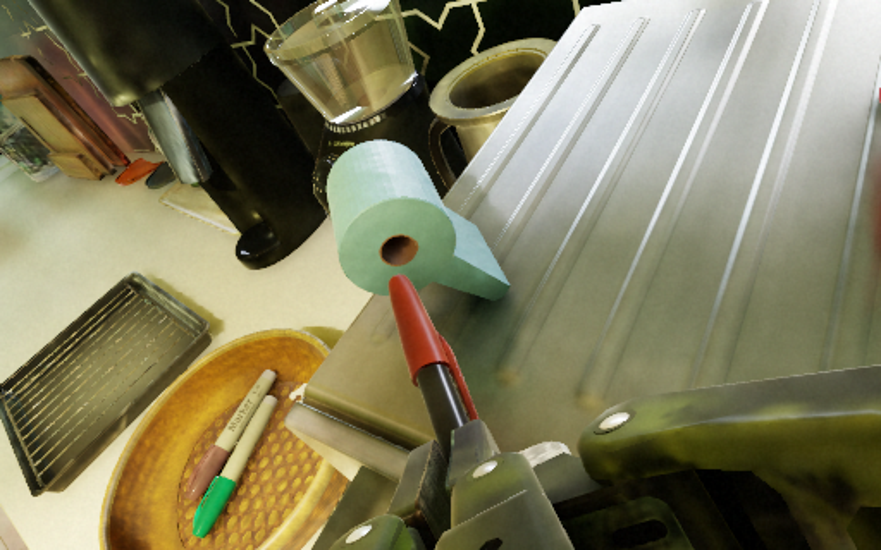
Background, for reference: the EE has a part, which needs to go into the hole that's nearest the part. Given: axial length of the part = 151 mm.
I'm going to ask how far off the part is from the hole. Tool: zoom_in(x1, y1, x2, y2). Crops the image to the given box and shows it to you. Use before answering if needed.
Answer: zoom_in(310, 220, 490, 400)
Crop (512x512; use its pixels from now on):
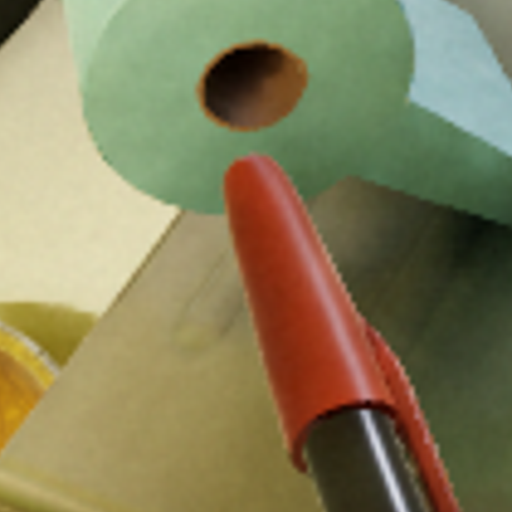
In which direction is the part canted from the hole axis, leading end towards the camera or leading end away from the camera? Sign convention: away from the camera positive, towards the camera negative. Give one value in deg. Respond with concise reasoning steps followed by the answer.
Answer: Leading end at [250, 174]
30 mm back along its center line: [326, 383]
If it were straight, that would be at [311, 371]
The difference has a component of 16.6 px away from the camera
At about 7.19 px/mm, that's 16.6 / 7.19 = 2.3 mm
Its rear end leans asin(2.3 / 30) = 4° that way, so its leading end points towards the camera
=> -4
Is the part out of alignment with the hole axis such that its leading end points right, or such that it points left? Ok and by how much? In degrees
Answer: Left, 2°
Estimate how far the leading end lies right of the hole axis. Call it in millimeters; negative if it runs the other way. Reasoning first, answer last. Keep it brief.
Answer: Leading end at [250, 174], hole at [253, 86]
Gap along the axis ≈ 12.8 mm
Pushed straight in, it lands at [229, 106]
Its miss has a component of 29.0 px left
Scale that way ≈ 8.74 px/mm
Offset = 29.0 / 8.74 = 3.3 mm
=> -3.3
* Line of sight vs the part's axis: 44°
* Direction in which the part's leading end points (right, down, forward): [-0.29, -0.65, 0.70]
